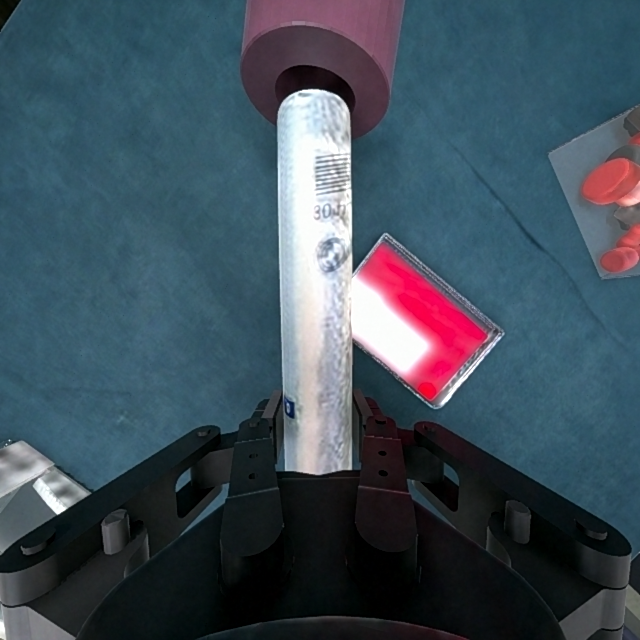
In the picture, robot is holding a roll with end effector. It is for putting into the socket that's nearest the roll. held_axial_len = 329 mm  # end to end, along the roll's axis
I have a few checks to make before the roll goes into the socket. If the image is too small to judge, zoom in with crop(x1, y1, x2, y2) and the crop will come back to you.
crop(110, 50, 490, 430)
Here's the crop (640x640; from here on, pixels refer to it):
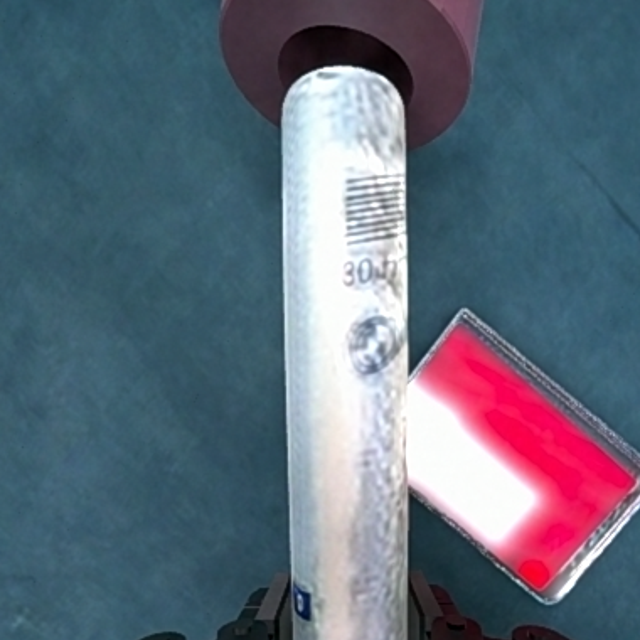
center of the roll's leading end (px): (343, 109)
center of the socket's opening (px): (345, 84)
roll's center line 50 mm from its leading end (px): (345, 286)
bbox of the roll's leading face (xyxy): [283, 63, 402, 145]
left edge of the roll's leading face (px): (283, 105)
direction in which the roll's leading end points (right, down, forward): [-0.01, -1.00, -0.10]
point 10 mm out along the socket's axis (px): (341, 121)
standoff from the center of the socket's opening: 0.42 cm
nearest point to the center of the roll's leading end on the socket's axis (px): (343, 100)
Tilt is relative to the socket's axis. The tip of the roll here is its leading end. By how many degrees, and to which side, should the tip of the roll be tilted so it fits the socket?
9° to the right
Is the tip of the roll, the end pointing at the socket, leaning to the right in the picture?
No
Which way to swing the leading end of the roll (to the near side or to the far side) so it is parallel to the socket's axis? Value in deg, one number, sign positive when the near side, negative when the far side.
1
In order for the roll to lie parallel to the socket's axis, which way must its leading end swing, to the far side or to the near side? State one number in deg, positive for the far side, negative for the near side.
-1
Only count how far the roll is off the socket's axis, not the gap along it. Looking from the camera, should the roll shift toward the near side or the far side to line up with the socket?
Near side
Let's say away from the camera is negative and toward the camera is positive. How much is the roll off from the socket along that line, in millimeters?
-3.8 mm
